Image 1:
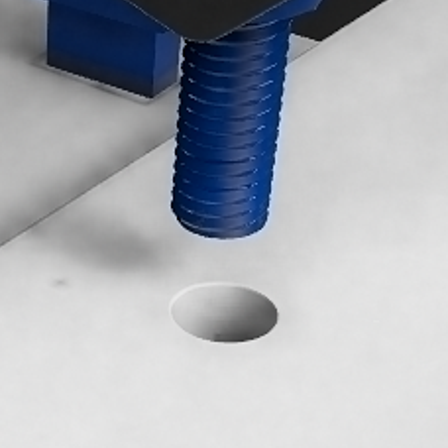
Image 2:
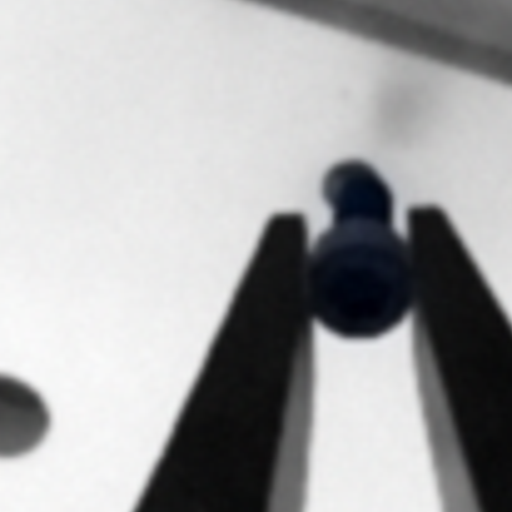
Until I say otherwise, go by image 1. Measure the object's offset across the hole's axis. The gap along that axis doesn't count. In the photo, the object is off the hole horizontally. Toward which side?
The left side
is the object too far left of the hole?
yes
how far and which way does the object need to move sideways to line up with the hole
1.4 mm right
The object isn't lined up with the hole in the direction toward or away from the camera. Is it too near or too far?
Too far
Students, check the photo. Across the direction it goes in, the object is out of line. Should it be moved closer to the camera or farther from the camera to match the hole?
Closer
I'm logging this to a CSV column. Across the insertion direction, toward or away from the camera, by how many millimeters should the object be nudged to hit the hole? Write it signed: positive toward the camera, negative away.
2.1
